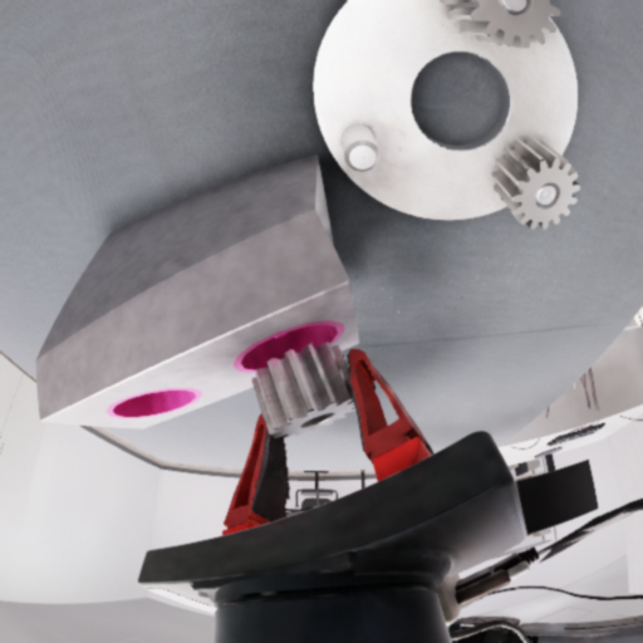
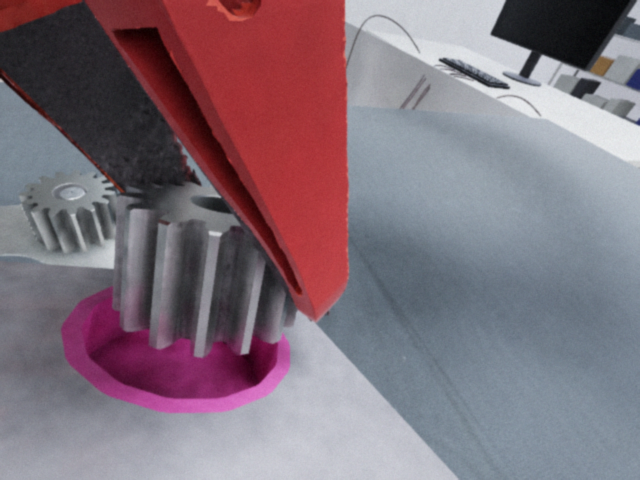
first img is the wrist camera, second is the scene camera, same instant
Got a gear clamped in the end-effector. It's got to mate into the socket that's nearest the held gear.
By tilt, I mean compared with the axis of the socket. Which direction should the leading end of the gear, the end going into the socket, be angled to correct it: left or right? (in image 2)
left

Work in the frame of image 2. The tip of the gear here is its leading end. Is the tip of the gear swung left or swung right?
It's swung right.

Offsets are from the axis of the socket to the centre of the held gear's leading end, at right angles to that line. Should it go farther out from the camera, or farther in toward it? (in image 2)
Farther in toward the camera, 1 mm.

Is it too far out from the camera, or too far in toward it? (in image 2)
Too far out from the camera, 1 mm.

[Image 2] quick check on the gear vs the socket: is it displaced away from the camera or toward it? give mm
away from the camera, 1 mm

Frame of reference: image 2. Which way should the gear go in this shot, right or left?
It should go left.

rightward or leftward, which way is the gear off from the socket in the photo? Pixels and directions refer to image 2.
rightward

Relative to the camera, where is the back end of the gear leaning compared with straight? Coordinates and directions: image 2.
Toward the camera
